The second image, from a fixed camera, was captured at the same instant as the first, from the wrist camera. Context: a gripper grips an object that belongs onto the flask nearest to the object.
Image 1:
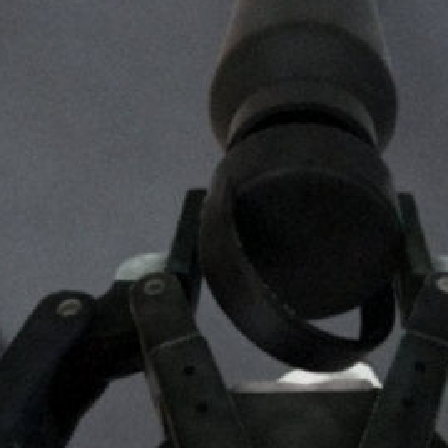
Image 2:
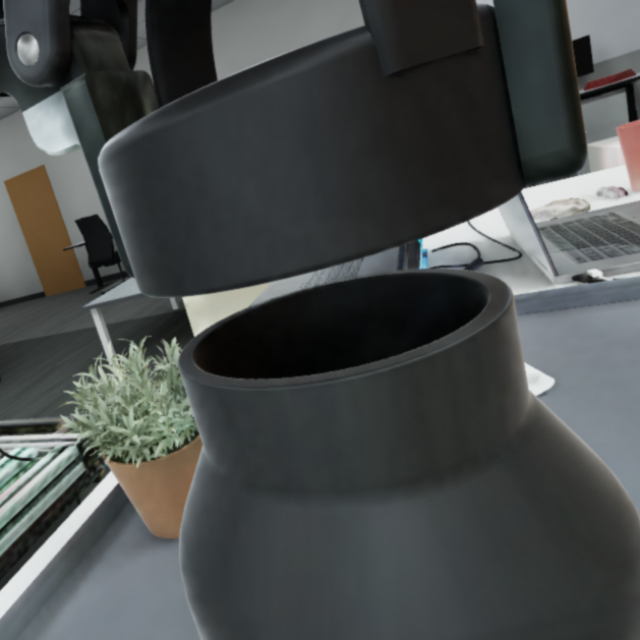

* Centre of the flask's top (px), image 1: [302, 169]
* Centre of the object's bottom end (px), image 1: [302, 202]
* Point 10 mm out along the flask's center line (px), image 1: [301, 187]
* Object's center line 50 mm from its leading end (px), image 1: [302, 327]
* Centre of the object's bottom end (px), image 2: [310, 237]
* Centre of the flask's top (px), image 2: [326, 318]
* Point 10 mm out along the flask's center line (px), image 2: [312, 260]
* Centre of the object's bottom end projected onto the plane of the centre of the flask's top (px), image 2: [329, 311]
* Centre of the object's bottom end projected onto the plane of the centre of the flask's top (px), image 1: [303, 178]
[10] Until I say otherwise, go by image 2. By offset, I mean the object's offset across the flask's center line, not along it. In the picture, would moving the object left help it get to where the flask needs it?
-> Yes
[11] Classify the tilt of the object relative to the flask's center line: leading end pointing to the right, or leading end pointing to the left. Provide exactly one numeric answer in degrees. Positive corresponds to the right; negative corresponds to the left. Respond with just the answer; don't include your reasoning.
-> 1
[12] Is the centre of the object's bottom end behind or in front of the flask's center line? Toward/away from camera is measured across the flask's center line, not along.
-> Behind
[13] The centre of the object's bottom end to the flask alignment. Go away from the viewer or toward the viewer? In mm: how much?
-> Toward, 3 mm
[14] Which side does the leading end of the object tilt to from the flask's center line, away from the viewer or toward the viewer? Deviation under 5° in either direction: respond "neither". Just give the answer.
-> neither
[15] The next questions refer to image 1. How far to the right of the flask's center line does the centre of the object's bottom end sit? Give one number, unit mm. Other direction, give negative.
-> 0
